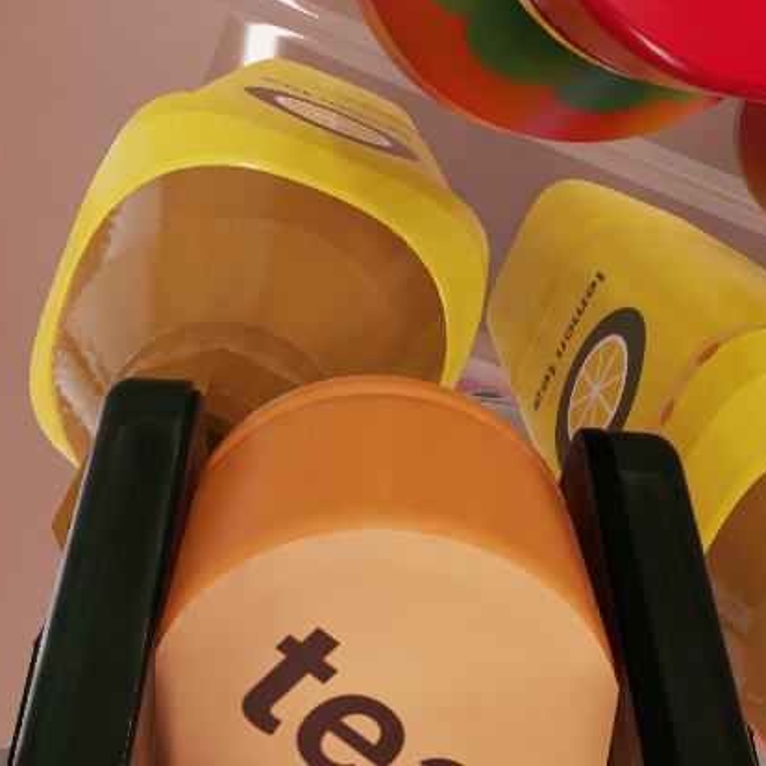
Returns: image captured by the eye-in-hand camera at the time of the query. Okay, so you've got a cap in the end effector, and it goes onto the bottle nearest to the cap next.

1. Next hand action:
Tilt the cap's rear end 4.8° nearer to the camera, pivoting on its leading end. Shift the cap 15.9 mm to the left and 7.2 mm further from the camera. Then push it straight on.
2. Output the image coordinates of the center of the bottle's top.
x=190, y=539
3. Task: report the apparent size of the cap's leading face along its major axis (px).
382 px
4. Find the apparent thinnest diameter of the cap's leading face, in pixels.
329 px
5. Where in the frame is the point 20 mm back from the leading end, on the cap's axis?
x=379, y=729
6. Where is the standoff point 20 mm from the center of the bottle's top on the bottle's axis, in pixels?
x=146, y=680
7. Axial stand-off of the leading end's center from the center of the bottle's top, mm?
8.6 mm
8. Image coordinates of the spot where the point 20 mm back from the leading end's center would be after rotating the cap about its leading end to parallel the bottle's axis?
x=381, y=707
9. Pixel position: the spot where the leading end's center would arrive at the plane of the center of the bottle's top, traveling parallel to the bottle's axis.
x=373, y=493
